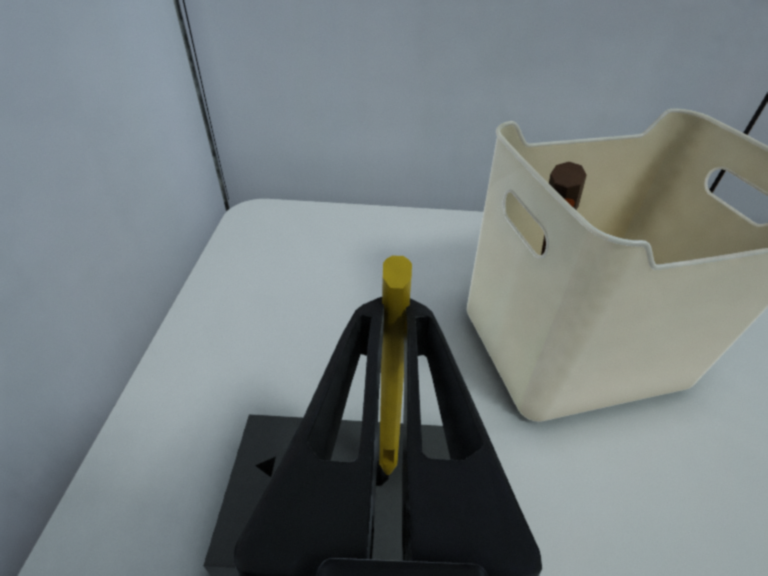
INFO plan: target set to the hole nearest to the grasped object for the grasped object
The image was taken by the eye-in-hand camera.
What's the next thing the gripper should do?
Shift the grasped object 5 mm left. Then push it straight in.

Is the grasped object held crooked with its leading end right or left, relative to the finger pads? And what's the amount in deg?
0°
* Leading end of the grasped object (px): [387, 472]
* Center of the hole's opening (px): [376, 473]
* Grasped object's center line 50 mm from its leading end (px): [391, 405]
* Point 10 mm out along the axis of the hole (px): [376, 461]
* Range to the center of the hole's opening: 20.1 cm
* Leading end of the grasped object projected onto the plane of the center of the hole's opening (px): [387, 474]
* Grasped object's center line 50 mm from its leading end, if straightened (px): [393, 404]
